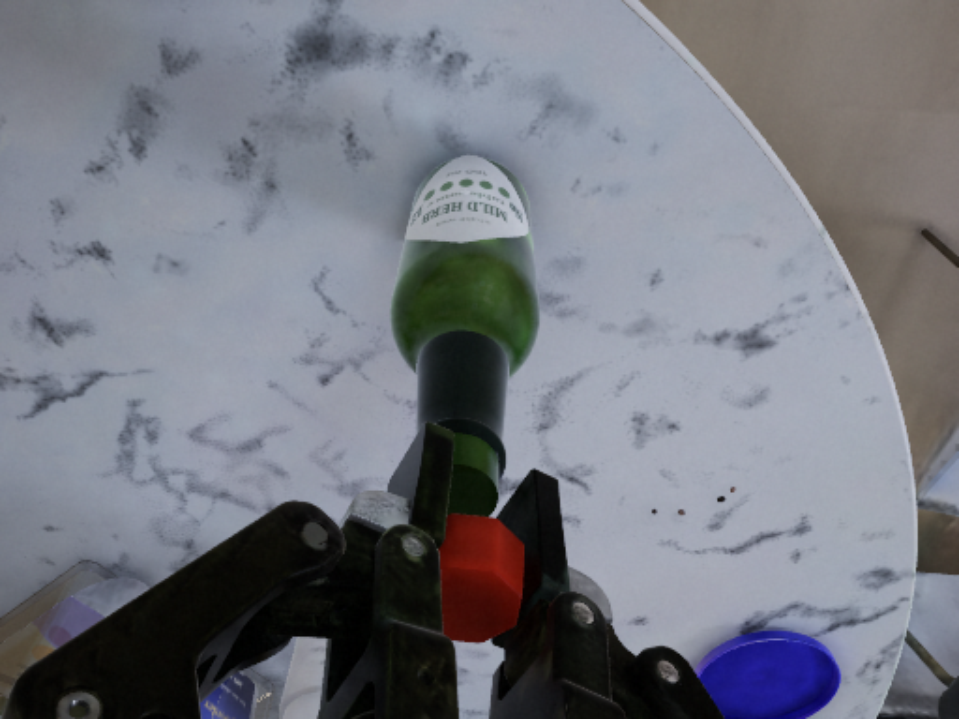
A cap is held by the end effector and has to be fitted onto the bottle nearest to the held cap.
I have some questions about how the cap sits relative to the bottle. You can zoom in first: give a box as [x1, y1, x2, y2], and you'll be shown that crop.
[340, 360, 610, 630]
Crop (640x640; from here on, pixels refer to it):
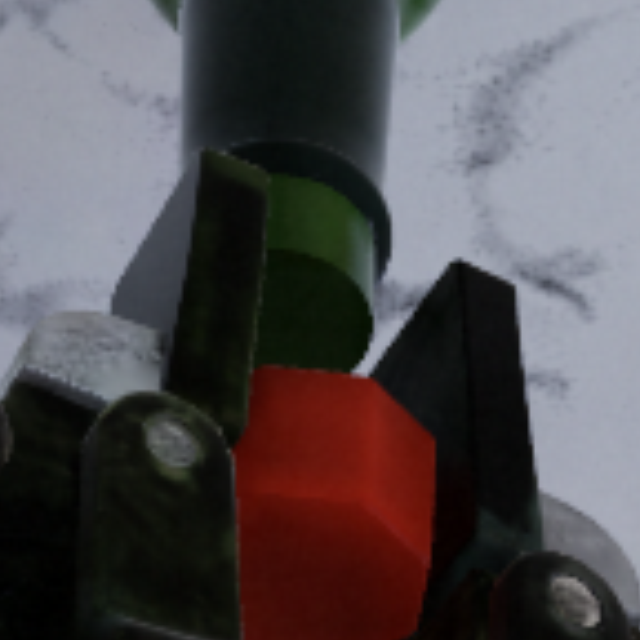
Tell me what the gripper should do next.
Shift the cap 0.32 cm to the left and 0.18 cm further from the camera. Then push it straight on.
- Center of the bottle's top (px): x=273, y=326
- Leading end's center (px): x=301, y=463
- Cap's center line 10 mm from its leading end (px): x=297, y=548
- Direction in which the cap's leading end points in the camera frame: [0.03, -0.53, 0.84]
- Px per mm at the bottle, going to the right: 10.1
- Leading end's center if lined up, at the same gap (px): x=265, y=476
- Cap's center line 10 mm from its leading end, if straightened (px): x=299, y=548
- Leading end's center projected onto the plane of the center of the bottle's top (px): x=306, y=314
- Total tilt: 1°
